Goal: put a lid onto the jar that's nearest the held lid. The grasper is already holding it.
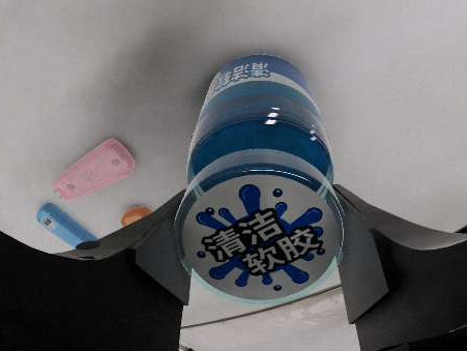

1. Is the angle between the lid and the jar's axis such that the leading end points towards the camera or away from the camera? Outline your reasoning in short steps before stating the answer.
If it were straight, the lid would be seen about 49° from end-on
It's seen about 32° from end-on
Its tail end leans 49 - 32 = 17° towards the camera, so its leading end points away from the camera
Answer: Away

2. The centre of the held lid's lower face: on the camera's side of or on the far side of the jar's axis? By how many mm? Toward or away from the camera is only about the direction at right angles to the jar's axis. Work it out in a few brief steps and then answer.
Leading end at (260, 223), jar at (260, 183)
Gap along the axis ≈ 13.9 mm
Pushed straight on, it lands at (259, 200)
Its miss has a component of 16.3 px away from the camera
Scale that way ≈ 1.66 px/mm
Offset = 16.3 / 1.66 = 9.8 mm
Answer: Far side, 9.8 mm

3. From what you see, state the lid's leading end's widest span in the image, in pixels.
158 px

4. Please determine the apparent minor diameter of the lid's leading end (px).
133 px

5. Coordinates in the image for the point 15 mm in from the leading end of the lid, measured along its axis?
(260, 244)

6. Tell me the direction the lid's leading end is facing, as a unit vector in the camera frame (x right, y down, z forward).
[-0.05, -0.21, 0.98]

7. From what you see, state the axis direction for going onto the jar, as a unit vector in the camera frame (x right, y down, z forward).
[-0.05, -0.49, 0.87]

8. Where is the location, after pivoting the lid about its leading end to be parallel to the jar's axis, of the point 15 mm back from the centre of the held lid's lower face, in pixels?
(260, 253)

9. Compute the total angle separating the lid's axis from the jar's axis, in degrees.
17 degrees
